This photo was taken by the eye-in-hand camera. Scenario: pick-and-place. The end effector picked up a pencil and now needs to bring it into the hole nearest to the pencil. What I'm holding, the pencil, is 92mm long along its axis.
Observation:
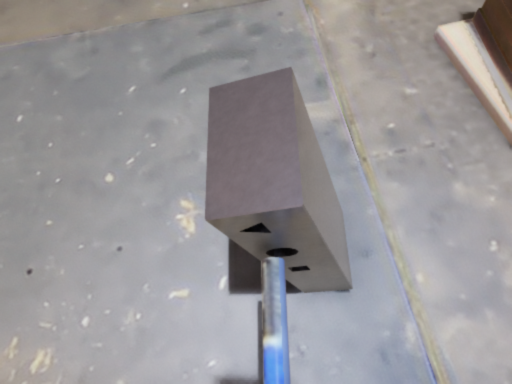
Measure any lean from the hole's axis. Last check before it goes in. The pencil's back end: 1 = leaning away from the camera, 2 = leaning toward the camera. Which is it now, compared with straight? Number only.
2
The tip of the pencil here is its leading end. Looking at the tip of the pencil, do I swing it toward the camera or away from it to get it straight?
Toward
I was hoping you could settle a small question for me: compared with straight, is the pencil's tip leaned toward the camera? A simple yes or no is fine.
No
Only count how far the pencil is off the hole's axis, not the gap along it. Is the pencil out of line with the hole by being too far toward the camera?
Yes
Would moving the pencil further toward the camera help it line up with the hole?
No
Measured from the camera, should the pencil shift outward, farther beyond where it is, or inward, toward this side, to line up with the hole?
Outward
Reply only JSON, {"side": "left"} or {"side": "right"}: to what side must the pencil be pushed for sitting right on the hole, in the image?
{"side": "right"}
